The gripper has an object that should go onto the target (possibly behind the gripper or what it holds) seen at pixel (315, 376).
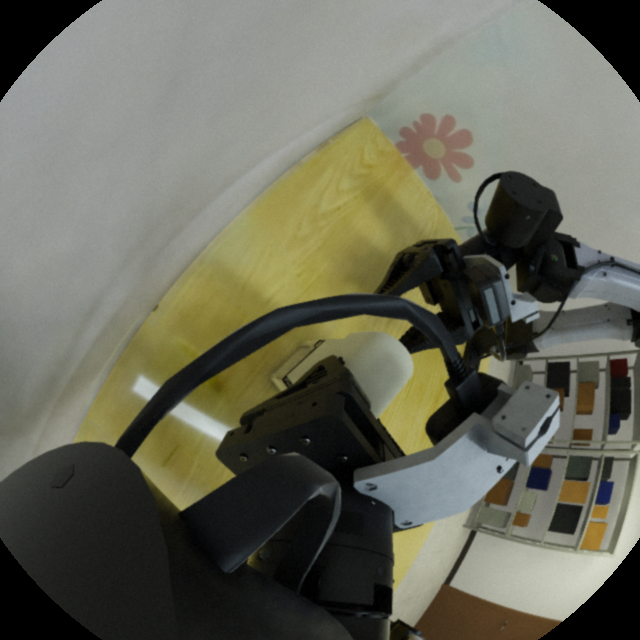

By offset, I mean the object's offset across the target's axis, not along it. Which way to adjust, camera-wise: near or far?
Far.
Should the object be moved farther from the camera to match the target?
Yes
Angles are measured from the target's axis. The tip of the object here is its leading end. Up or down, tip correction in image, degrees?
Down 2°
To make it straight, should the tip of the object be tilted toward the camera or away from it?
The tip should be tilted 2° toward the camera.
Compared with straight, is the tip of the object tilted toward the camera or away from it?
The tip is tilted 2° away from the camera.
